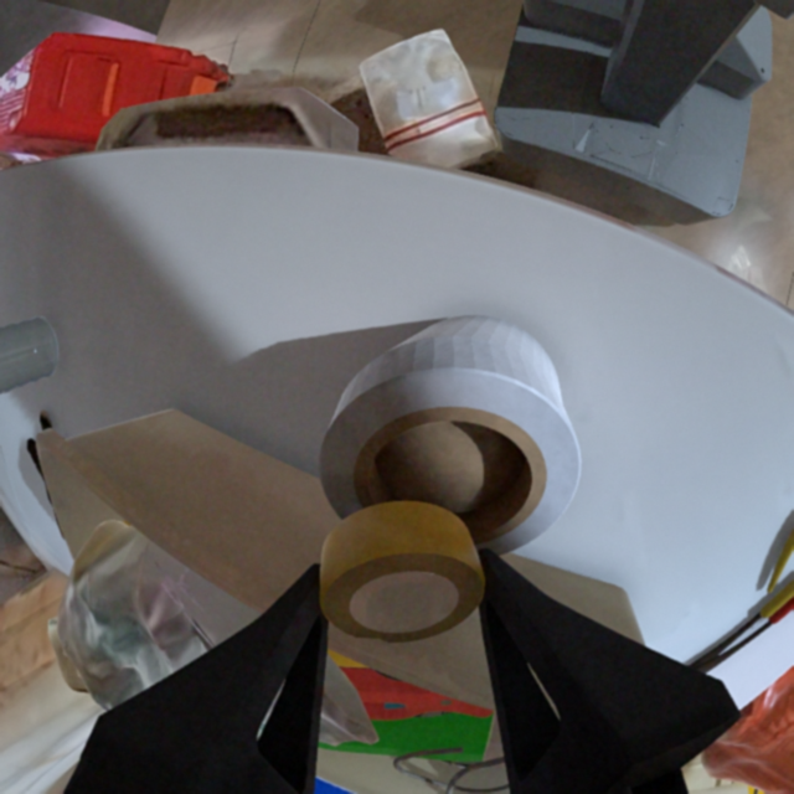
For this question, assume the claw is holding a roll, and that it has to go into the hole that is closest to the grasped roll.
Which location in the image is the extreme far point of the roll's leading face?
(397, 596)
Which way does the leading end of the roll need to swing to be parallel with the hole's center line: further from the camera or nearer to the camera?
nearer
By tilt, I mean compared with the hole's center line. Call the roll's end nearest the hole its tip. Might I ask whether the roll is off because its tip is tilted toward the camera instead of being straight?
No
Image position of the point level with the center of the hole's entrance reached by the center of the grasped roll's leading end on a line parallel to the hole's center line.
(399, 532)
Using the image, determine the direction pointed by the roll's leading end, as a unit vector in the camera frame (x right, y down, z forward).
[-0.10, -0.43, 0.90]
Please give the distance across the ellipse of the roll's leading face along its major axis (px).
149
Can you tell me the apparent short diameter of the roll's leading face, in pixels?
98
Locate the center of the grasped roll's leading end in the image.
(397, 553)
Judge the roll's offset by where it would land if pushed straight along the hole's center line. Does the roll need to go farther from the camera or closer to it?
Closer to the camera, by 20 mm.
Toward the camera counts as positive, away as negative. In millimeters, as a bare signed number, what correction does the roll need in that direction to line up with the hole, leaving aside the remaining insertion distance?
20
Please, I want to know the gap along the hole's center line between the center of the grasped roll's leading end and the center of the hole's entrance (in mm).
8
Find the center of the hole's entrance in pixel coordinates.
(450, 488)
